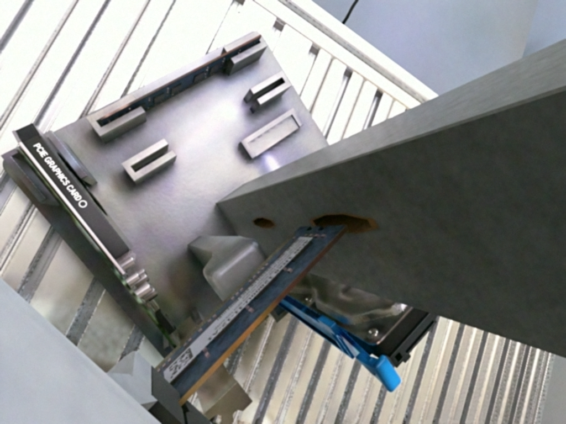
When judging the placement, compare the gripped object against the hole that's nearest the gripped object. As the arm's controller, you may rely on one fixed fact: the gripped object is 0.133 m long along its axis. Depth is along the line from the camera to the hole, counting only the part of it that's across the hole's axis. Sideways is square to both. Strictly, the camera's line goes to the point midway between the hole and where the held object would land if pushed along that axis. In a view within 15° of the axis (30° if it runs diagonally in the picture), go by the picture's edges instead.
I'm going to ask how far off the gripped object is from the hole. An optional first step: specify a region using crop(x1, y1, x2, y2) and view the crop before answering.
crop(30, 84, 370, 424)
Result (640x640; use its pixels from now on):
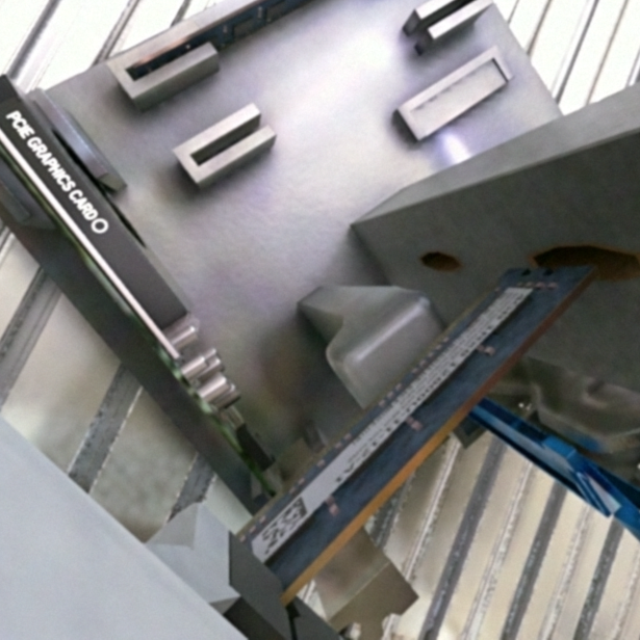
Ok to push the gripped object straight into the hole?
No. Swing the gripped object's rear end 5 degrees toward the top of the picture, pivoting on its leading end. Shift the gripped object 2.3 mm toward the bottom of the picture and 2.4 mm toward the viewer. Then push it straight in.
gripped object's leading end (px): (549, 270)
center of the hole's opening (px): (579, 261)
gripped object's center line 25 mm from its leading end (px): (447, 372)
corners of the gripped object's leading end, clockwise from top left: (508, 268), (596, 265), (601, 272), (512, 273)
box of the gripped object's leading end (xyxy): [508, 265, 601, 273]
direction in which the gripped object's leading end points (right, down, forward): [0.69, -0.64, 0.34]
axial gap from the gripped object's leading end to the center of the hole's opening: 4.3 mm
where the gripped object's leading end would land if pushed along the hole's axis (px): (566, 255)
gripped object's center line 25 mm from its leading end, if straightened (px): (437, 361)
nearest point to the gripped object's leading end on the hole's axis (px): (561, 276)
